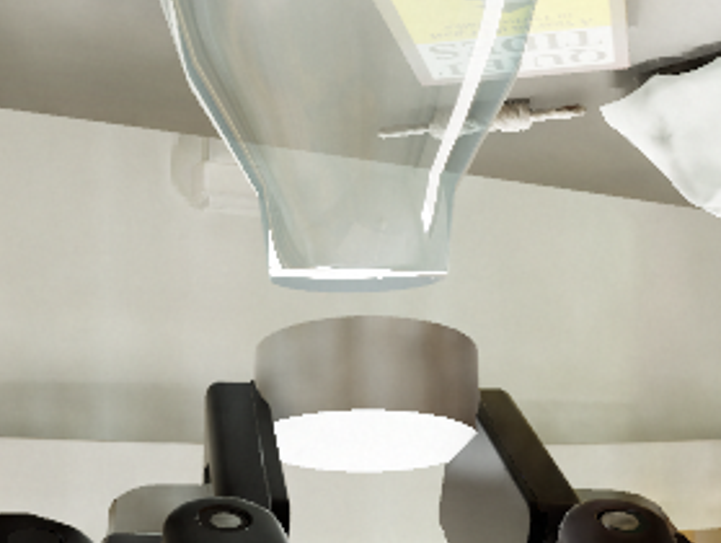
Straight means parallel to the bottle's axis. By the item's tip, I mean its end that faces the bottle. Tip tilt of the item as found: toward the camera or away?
As found, the tip is tilted 13° away from the camera.
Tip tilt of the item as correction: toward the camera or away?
As correction, the tip should be tilted 13° toward the camera.
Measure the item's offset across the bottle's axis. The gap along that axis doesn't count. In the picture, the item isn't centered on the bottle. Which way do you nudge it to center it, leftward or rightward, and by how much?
Leftward, 0.8 mm
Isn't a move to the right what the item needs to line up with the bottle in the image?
No
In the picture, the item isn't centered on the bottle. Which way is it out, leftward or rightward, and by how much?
Rightward, 0.8 mm
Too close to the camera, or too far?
Too close.
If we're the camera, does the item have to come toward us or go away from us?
away from us
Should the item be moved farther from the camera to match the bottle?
Yes
